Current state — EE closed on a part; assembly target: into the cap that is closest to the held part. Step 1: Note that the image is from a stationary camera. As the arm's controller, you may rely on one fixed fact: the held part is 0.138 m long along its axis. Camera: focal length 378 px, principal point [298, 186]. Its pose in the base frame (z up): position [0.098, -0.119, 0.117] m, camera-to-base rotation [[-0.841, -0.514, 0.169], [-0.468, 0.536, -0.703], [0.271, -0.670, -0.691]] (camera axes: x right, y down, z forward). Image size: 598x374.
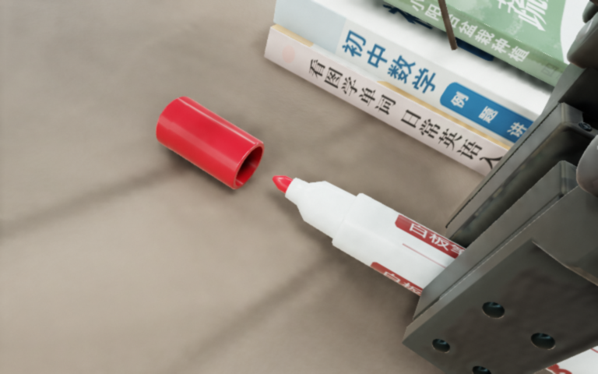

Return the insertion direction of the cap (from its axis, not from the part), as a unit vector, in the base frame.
[1.00, 0.00, 0.00]

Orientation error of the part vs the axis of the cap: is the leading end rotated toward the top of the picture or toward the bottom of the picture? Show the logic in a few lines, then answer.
Leading end at [273, 177]
50 mm back along its center line: [432, 266]
If it were straight, that would be at [427, 272]
The difference has a component of 7.7 px toward the top of the picture
At about 3.75 px/mm, that's 7.7 / 3.75 = 2.1 mm
Its rear end leans asin(2.1 / 50) = 2° that way, so its leading end points toward the bottom of the picture
Answer: Down

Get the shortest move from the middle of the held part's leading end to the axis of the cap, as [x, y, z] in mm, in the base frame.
[0.0, -0.7, -2.0]

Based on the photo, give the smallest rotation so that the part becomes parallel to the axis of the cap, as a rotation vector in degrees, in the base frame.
[0, -4, 1]

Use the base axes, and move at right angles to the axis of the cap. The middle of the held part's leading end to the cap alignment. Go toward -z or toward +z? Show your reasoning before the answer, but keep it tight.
Move toward the bottom of the picture ≈ 0.9 mm, along [0.00, 0.71, -0.70]
Move further from the camera ≈ 2.0 mm, along [0.00, -0.70, -0.71]
z: 0.9 × -0.7 + 2.0 × -0.71 = -2.0 mm
Answer: -z

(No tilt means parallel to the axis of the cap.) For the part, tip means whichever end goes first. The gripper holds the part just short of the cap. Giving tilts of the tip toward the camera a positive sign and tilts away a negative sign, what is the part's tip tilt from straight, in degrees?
-3°

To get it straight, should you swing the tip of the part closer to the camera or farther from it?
closer

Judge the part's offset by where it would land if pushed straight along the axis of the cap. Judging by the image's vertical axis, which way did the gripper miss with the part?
Up

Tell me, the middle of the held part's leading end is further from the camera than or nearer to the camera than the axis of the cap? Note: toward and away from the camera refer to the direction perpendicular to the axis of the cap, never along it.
Nearer

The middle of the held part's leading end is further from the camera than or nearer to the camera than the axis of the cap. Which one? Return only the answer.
Nearer

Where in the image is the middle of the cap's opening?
[249, 166]

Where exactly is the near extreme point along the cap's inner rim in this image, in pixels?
[242, 162]

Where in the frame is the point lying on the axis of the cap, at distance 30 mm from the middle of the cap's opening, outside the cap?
[334, 219]

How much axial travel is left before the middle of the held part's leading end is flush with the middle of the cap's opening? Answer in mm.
8.8 mm

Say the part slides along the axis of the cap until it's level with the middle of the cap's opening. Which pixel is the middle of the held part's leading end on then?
[249, 162]

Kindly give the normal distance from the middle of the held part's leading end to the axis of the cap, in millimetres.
2.2
